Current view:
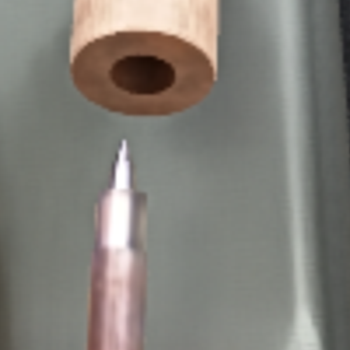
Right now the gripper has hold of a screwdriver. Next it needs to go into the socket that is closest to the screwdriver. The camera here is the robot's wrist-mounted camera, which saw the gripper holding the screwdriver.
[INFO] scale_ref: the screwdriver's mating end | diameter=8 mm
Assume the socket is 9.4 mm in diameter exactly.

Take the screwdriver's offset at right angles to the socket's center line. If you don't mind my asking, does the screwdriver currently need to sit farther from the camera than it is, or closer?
closer

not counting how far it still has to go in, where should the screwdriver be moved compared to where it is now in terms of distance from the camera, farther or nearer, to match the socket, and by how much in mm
nearer, 5 mm

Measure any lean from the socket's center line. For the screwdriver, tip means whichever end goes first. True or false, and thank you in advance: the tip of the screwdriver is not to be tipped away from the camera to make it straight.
False

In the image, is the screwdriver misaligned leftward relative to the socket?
Yes

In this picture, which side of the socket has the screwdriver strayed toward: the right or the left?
It has strayed toward the left.

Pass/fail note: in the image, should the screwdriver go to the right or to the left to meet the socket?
To the right
